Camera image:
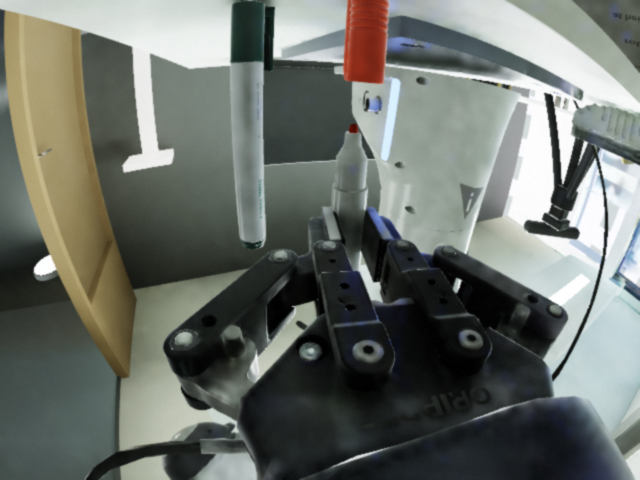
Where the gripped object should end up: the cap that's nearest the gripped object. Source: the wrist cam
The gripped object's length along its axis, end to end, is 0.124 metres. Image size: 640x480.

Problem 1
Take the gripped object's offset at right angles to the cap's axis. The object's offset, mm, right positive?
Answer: -4 mm

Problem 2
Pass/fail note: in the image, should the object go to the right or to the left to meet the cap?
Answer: To the right

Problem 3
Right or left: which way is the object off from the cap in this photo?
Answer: It's off to the left.
